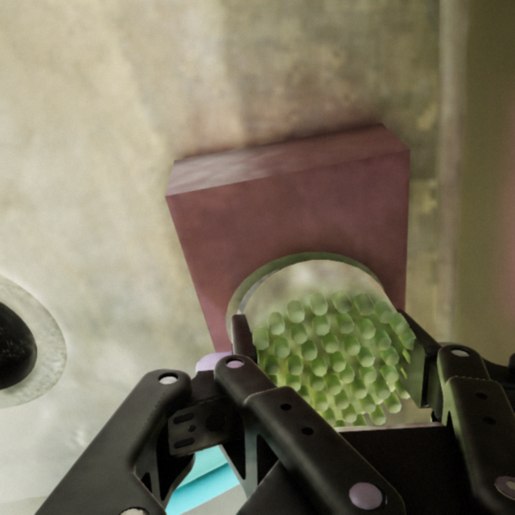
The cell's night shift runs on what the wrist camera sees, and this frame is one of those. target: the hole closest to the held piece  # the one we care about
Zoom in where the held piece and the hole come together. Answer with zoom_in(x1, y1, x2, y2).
zoom_in(130, 190, 450, 510)
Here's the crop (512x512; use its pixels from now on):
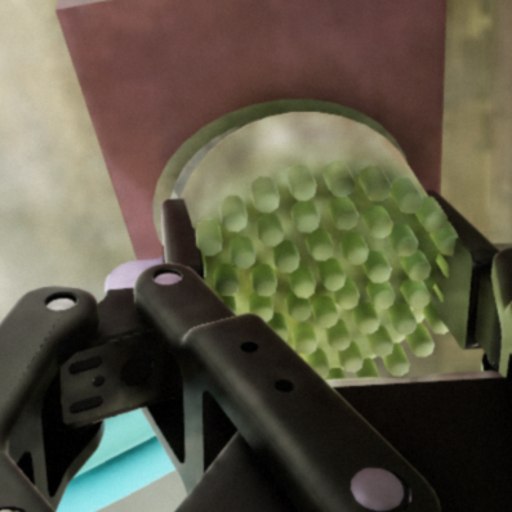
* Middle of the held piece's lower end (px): [293, 209]
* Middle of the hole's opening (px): [282, 207]
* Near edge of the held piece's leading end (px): [269, 113]
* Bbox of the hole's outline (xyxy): [169, 114, 394, 284]
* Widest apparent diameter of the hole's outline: 227 px
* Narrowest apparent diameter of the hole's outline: 167 px
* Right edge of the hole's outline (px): [394, 181]
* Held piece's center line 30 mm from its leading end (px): [318, 287]
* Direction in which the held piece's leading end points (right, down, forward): [-0.07, -0.45, 0.89]
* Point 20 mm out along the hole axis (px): [295, 260]
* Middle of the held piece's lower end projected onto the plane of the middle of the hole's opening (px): [286, 183]
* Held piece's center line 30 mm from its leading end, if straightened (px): [317, 300]
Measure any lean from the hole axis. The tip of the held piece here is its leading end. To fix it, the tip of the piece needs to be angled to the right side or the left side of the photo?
It needs to be angled to the right side.
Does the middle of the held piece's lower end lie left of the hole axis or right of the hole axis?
Right
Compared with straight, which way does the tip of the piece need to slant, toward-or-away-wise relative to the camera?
Toward the camera
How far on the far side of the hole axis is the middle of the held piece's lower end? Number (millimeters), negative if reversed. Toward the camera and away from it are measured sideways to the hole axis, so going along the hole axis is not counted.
-8.1
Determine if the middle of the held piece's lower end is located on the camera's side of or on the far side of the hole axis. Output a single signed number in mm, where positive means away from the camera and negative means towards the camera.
-8.1
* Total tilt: 7 degrees
